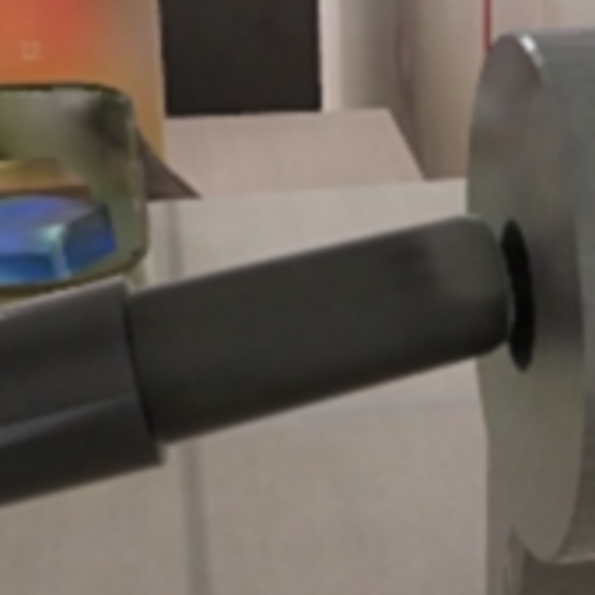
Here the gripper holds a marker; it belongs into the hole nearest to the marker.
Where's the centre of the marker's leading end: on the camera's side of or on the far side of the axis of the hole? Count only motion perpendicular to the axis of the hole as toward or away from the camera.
Camera's side
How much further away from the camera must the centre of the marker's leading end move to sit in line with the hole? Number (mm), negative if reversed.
3
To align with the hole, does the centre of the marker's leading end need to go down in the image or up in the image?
Down
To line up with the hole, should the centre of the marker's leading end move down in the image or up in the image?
Down
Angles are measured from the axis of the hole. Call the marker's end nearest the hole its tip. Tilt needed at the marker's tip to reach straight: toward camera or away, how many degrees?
Away, 4°
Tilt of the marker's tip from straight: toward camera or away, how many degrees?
Toward, 4°
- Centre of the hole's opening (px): (516, 295)
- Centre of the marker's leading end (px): (505, 274)
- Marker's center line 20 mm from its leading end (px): (283, 332)
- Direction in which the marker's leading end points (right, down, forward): [0.96, -0.25, 0.16]
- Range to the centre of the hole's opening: 14.3 cm
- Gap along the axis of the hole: 2 mm
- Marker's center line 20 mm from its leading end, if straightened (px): (277, 290)
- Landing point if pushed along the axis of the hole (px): (521, 273)
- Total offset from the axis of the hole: 4 mm
